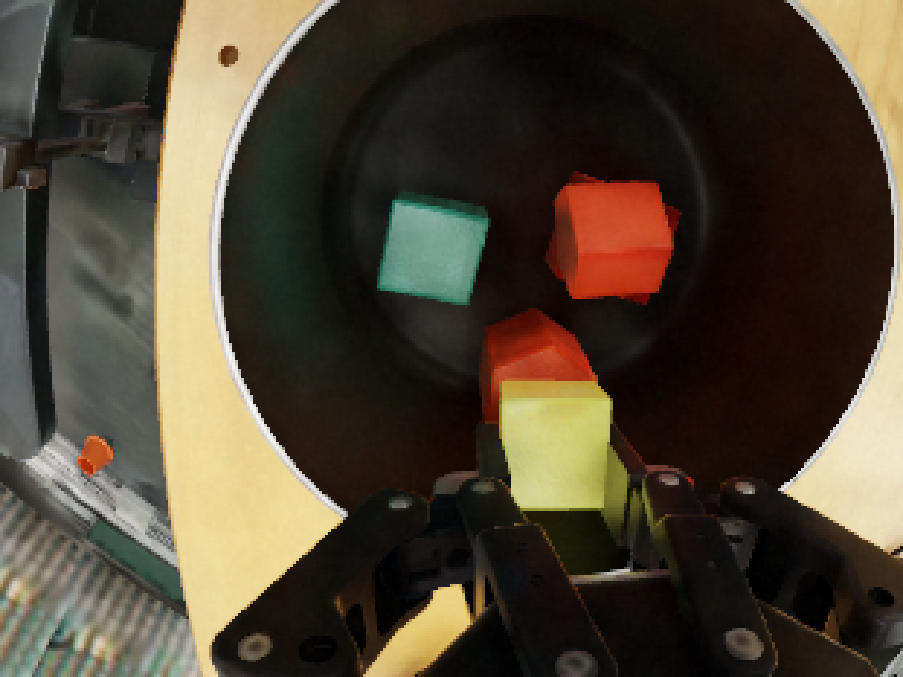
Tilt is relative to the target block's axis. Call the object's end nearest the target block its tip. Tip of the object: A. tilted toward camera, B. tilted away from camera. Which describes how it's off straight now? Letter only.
B
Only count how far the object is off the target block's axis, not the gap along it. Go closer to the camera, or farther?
Closer.
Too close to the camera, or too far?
Too far.
